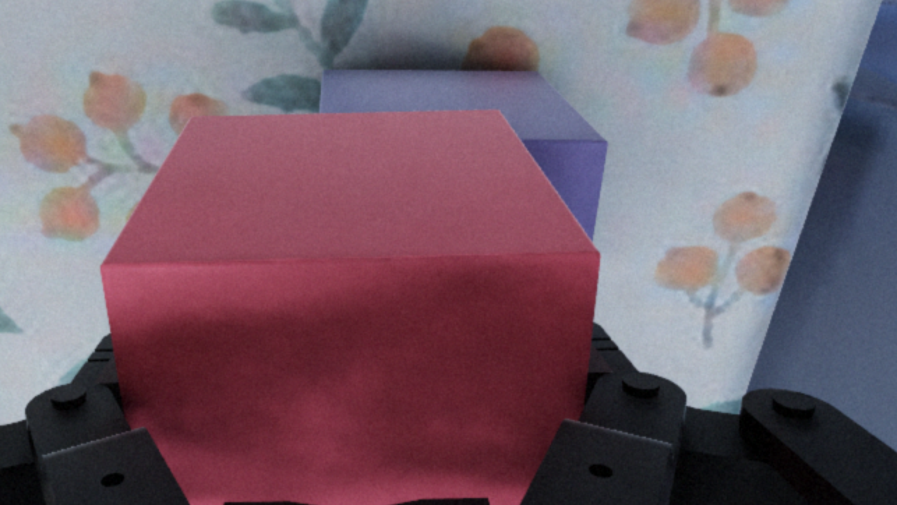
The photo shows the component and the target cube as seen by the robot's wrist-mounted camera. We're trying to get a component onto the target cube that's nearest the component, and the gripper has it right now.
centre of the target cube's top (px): (452, 267)
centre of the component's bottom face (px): (348, 251)
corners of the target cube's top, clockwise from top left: (316, 134), (611, 138), (571, 383), (314, 379)
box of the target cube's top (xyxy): [314, 134, 611, 383]
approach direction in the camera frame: [0.01, -0.37, 0.93]
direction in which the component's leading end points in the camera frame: [0.01, -0.37, 0.93]
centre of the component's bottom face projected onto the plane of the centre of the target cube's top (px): (347, 232)
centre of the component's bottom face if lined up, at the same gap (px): (459, 287)
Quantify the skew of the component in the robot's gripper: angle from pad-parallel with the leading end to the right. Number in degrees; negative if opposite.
-0.1
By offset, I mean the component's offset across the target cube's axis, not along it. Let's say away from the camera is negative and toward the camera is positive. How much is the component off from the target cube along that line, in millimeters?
+15.1 mm
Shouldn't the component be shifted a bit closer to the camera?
No
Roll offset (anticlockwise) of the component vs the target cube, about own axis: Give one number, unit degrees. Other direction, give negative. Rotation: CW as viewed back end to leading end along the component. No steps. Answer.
2.6
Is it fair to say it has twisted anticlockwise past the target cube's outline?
Yes
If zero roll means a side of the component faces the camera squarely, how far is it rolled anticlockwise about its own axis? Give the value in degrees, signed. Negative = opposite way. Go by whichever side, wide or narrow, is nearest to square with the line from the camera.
-0.4
